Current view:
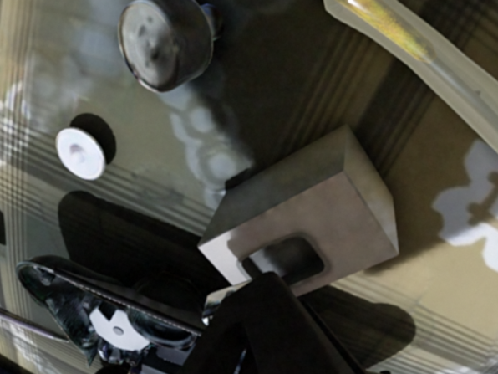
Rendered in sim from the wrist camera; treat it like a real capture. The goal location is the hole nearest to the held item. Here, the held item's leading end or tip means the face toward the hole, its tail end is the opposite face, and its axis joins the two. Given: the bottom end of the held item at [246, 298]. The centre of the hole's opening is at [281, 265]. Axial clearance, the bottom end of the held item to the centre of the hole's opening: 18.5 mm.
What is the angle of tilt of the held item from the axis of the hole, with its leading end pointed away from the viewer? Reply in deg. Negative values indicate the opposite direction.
-6
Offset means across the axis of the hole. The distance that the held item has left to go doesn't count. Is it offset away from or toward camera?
Toward
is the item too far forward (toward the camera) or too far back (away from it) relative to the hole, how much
too far forward, 2.8 mm
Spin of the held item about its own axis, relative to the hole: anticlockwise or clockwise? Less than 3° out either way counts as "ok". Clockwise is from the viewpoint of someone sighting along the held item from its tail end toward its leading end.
ok
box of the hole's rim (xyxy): [235, 230, 329, 295]
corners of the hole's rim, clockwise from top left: [235, 261], [299, 230], [329, 269], [266, 295]
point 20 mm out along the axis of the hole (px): [268, 318]
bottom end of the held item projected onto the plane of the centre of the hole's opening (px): [261, 251]
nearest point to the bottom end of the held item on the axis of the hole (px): [269, 313]
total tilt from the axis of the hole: 7°
